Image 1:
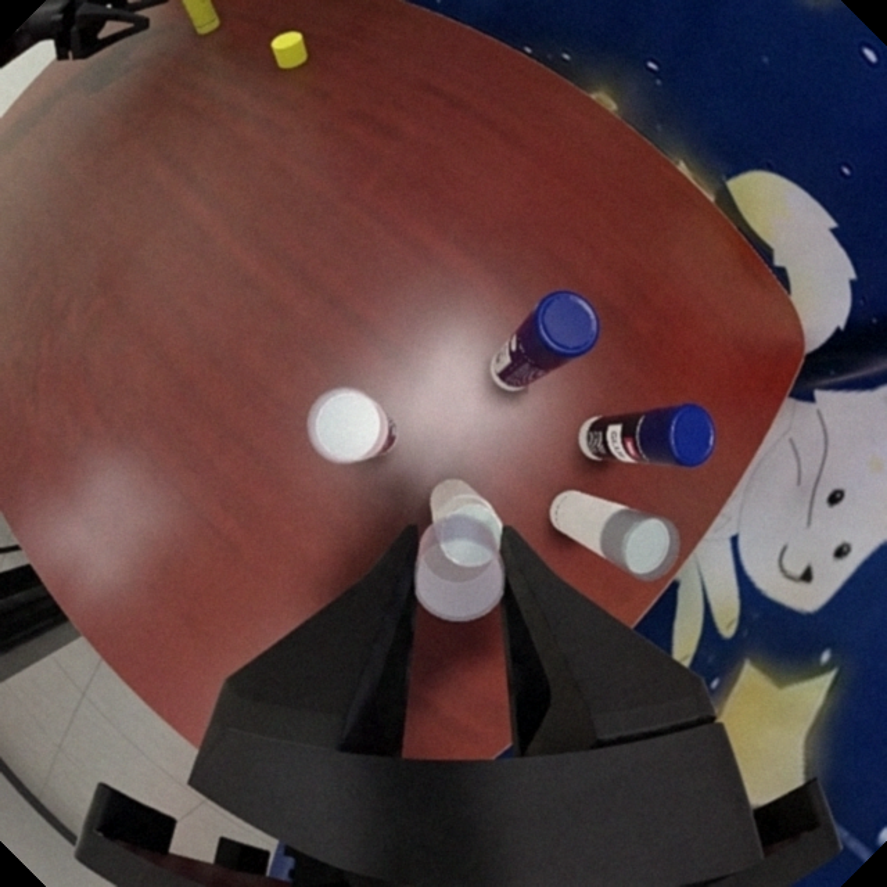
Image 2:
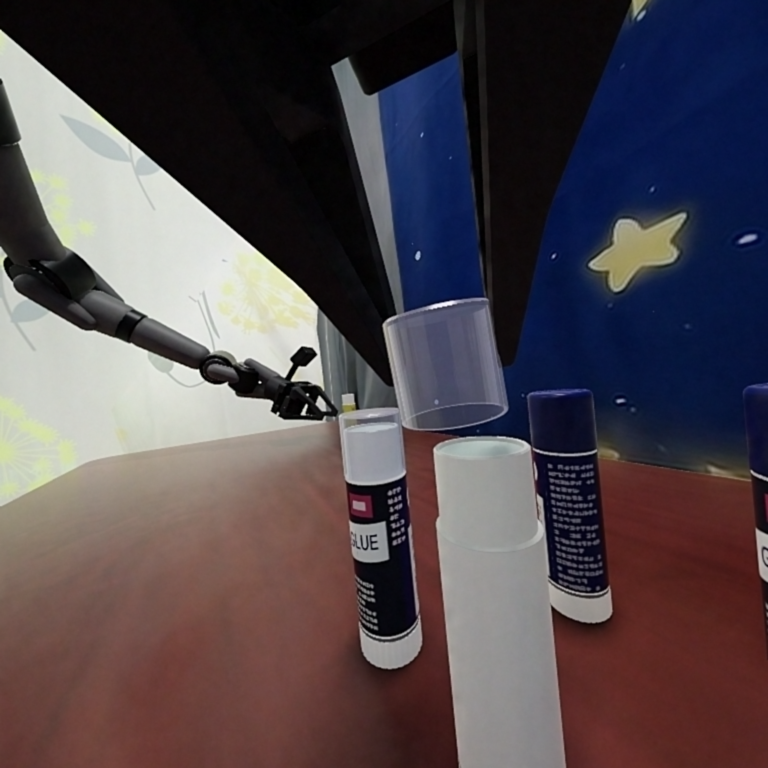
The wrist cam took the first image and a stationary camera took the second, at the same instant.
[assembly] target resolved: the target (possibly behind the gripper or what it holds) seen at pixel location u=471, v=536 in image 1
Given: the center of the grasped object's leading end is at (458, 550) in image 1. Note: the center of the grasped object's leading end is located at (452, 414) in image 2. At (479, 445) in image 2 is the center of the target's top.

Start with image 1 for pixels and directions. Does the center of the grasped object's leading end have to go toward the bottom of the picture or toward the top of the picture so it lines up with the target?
up

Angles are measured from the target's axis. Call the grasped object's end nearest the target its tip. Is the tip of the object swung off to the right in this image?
Yes.

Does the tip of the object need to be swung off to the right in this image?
No.

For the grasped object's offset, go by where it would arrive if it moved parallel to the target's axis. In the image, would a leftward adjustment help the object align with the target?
No

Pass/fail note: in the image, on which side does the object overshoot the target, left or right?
Left

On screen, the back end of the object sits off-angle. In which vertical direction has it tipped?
Down

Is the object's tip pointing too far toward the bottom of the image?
No
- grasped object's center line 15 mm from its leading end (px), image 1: (459, 568)
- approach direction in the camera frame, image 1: [-0.05, 0.00, 1.00]
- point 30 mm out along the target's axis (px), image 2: (468, 323)
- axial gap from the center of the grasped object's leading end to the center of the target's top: 8.2 mm
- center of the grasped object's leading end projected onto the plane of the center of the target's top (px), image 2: (456, 448)
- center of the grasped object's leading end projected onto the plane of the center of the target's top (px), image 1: (456, 544)
